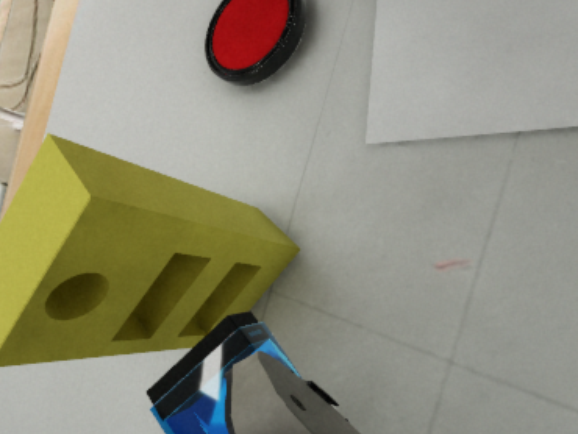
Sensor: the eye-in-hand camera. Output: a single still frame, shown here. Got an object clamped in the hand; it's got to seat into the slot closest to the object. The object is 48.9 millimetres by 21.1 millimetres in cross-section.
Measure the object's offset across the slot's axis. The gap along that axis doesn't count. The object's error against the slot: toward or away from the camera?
Toward
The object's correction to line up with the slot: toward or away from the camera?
Away
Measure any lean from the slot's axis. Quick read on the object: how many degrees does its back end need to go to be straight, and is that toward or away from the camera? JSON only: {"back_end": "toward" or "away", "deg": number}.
{"back_end": "toward", "deg": 10}
